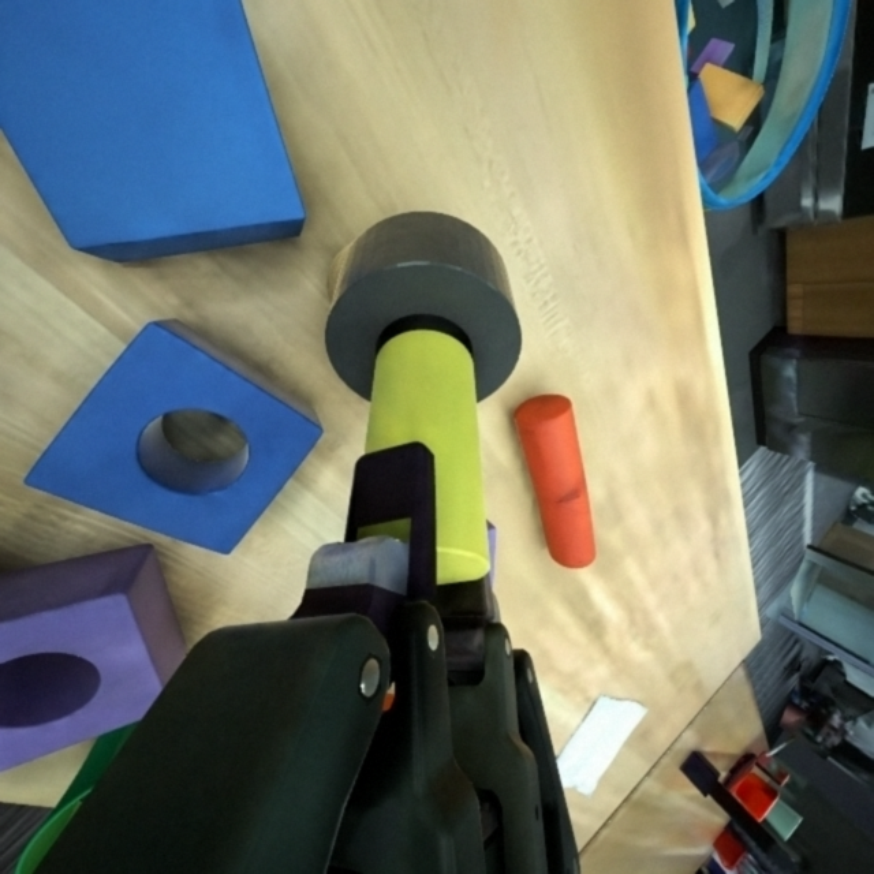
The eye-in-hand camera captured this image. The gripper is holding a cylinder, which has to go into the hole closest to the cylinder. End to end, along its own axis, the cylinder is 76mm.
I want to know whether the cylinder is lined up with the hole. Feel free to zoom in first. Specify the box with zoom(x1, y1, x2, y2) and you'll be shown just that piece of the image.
zoom(310, 300, 520, 510)
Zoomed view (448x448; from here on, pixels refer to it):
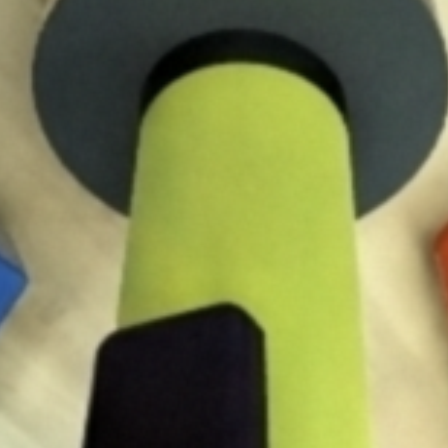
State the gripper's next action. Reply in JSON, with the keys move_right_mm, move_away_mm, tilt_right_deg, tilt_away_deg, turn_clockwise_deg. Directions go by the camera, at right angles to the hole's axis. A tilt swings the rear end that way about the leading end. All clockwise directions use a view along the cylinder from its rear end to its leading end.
{"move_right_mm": -0.2, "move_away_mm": 0.0, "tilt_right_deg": 0, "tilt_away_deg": -1, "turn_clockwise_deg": 0}
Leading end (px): (244, 147)
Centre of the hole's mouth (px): (243, 121)
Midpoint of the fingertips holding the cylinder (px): (245, 382)
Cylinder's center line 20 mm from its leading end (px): (243, 233)
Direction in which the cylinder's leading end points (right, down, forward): [-0.01, -0.83, 0.55]
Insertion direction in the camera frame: [-0.02, -0.82, 0.57]
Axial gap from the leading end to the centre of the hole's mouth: 7 mm
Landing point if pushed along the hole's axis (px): (244, 121)
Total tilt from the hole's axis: 1°
